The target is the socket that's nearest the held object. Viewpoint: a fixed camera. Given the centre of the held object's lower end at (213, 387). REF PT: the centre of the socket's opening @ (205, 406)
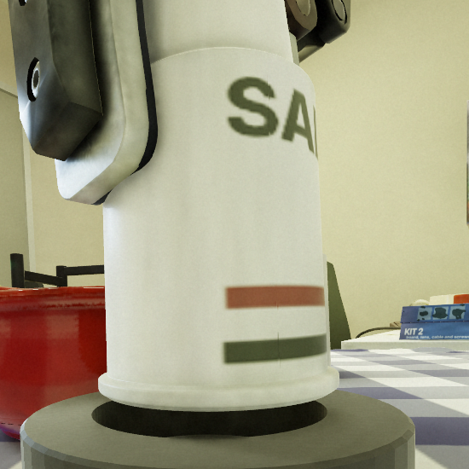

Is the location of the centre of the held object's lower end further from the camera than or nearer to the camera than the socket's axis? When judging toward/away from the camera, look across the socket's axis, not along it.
Nearer

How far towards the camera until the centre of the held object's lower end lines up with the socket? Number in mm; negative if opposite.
-2.0
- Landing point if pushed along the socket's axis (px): (214, 408)

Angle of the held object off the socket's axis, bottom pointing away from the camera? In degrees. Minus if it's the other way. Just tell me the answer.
1

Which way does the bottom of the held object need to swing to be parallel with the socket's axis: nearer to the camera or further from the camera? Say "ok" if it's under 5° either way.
ok
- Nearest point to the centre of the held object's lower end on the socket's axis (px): (204, 385)
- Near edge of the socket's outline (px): (204, 438)
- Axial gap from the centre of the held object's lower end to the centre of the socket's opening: 4.2 mm
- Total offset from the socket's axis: 2.7 mm
